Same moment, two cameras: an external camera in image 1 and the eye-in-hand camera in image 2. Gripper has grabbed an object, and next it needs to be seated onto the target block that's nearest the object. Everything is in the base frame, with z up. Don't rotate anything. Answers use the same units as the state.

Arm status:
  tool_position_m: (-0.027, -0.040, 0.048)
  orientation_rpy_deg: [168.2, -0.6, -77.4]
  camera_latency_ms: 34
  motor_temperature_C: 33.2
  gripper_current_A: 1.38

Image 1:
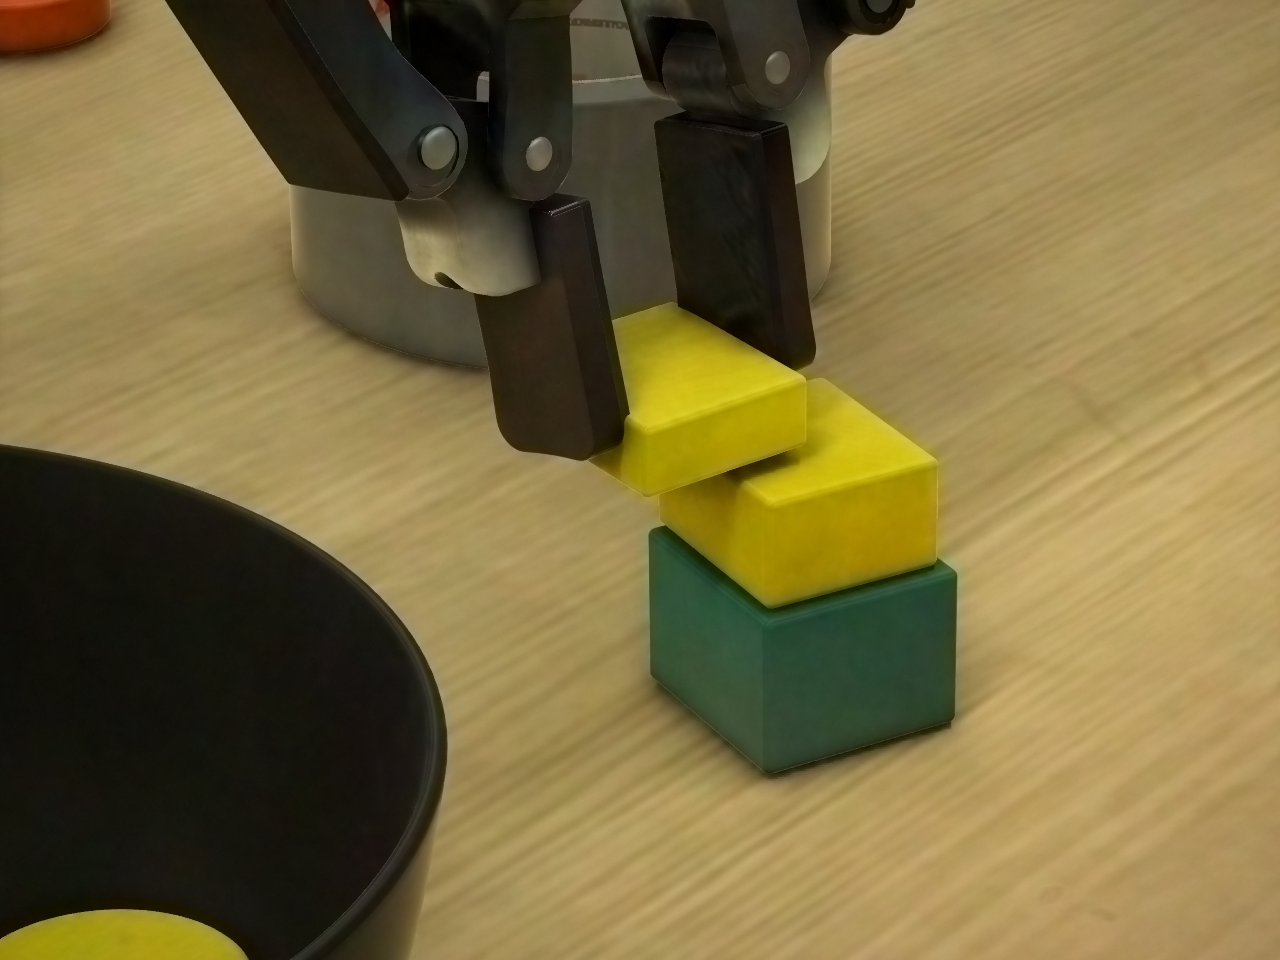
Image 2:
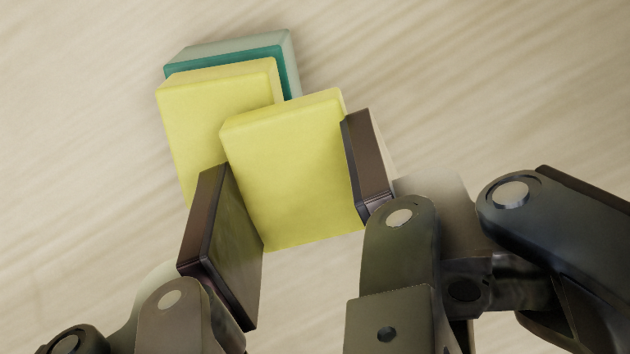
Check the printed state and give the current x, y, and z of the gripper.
(-0.027, -0.040, 0.048)

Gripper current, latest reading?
1.38 A
